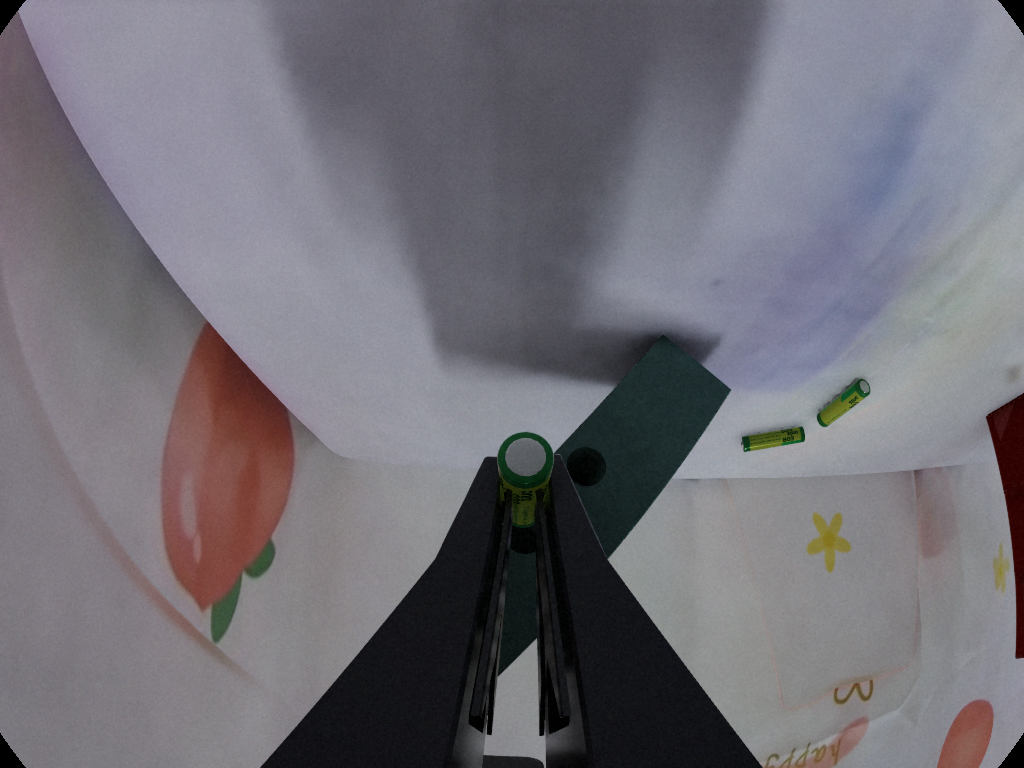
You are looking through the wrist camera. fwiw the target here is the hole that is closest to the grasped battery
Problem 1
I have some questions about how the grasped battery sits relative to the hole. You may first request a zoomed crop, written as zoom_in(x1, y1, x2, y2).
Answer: zoom_in(470, 450, 600, 580)
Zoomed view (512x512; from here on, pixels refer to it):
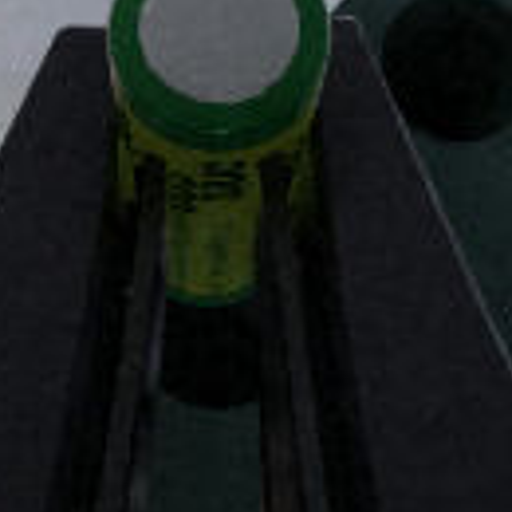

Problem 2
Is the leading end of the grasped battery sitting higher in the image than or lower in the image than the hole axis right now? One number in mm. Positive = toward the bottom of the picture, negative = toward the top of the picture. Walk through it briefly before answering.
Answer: Leading end at (207, 238), hole at (217, 324)
Gap along the axis ≈ 11.4 mm
Pushed straight in, it lands at (195, 267)
Its miss has a component of 56.7 px toward the top of the picture
Scale that way ≈ 12.82 px/mm
Offset = 56.7 / 12.82 = 4.4 mm
Answer: -4.4

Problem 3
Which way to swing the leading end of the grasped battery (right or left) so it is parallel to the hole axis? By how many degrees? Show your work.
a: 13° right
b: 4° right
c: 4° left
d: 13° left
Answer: Leading end at (207, 238)
30 mm back along its center line: (214, 113)
If it were straight, that would be at (254, 126)
The difference has a component of 39.3 px left
At about 18.86 px/mm, that's 39.3 / 18.86 = 2.1 mm
Its tail end leans asin(2.1 / 30) = 4° that way, so its leading end points right
Answer: c

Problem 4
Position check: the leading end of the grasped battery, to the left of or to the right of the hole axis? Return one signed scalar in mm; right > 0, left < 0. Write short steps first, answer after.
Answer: Leading end at (207, 238), hole at (217, 324)
Gap along the axis ≈ 11.4 mm
Pushed straight in, it lands at (195, 267)
Its miss has a component of 21.3 px left
Scale that way ≈ 13.19 px/mm
Offset = 21.3 / 13.19 = 1.6 mm
Answer: -1.6

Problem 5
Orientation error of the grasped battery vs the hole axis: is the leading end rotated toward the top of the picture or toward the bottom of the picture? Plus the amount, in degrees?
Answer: 1° down
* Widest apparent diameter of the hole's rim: 173 px
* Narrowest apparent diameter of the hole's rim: 166 px
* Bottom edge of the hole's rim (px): (217, 409)
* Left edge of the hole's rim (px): (130, 323)
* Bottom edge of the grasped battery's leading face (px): (208, 309)
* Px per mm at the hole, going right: 13.2
